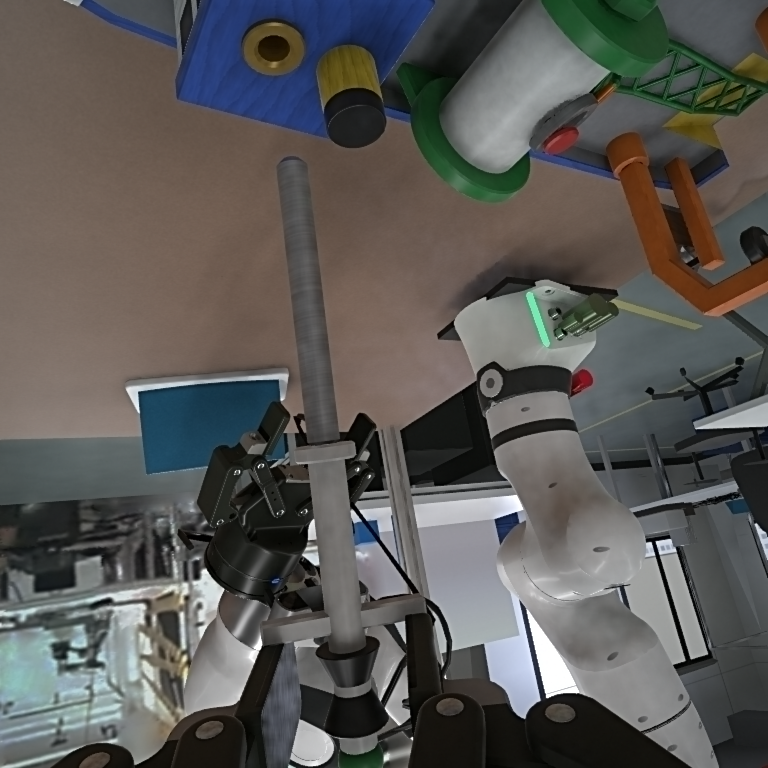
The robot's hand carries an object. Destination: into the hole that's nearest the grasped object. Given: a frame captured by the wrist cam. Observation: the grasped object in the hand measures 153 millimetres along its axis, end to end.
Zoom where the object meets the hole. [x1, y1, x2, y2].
[150, 0, 430, 280]
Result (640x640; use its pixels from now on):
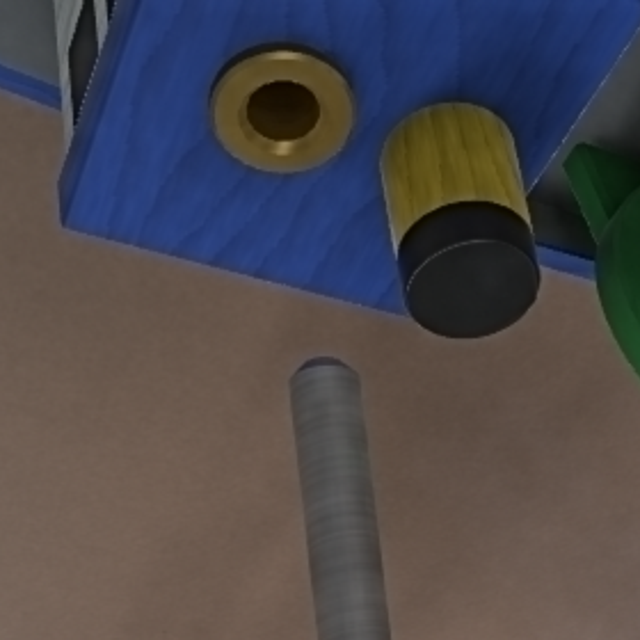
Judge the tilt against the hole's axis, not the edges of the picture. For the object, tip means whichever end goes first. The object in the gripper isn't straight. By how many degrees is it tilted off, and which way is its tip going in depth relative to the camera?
16°, tip toward the camera
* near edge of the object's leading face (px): [320, 350]
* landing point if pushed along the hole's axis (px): [288, 128]
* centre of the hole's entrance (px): [284, 117]
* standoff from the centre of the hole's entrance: 34 mm
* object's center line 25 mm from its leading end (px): [348, 587]
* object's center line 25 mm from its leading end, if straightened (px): [350, 560]
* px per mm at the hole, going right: 8.6
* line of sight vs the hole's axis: 43°
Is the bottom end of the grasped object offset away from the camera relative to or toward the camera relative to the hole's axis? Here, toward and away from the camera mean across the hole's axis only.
away
